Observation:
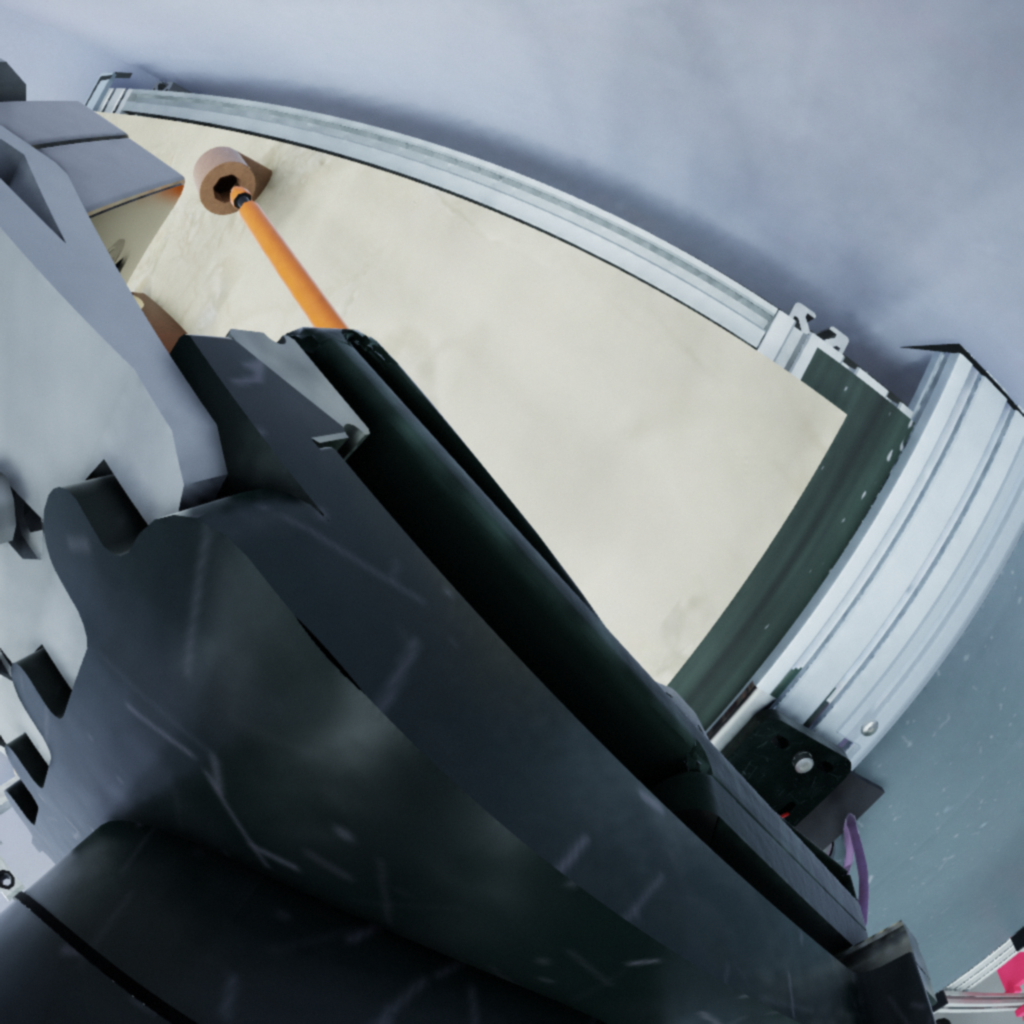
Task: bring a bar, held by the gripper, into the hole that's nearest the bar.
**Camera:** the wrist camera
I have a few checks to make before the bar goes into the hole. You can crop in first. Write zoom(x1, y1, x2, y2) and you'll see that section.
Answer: zoom(170, 130, 270, 230)
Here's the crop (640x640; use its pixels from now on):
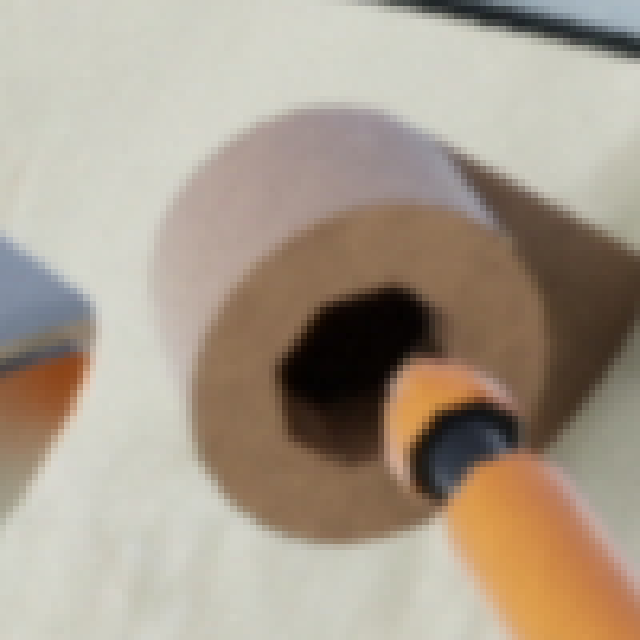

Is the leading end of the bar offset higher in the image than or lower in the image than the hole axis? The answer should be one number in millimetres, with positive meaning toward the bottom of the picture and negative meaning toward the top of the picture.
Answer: -2.7

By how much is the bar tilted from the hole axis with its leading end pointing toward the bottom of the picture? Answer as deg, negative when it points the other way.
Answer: -9

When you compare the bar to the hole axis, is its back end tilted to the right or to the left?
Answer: Right
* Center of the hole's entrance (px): (370, 376)
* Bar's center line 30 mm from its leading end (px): (526, 544)
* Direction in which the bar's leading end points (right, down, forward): [-0.60, -0.77, 0.22]
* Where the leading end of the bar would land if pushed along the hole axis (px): (389, 335)
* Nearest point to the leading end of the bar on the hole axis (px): (395, 424)
